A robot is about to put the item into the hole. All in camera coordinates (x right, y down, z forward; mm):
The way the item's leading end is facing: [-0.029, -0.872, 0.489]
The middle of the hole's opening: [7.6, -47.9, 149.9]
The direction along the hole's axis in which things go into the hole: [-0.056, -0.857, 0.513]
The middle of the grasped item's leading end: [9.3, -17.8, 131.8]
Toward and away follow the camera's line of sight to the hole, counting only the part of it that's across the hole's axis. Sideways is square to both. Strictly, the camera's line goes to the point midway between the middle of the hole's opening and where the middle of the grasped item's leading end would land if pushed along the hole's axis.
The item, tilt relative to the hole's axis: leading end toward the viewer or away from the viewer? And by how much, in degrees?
1° toward

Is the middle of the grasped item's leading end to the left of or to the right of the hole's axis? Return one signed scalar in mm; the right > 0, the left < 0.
0

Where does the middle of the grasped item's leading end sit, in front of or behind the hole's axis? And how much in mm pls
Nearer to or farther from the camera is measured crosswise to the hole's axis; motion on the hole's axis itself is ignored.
0 mm

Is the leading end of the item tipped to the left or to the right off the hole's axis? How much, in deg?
2° right
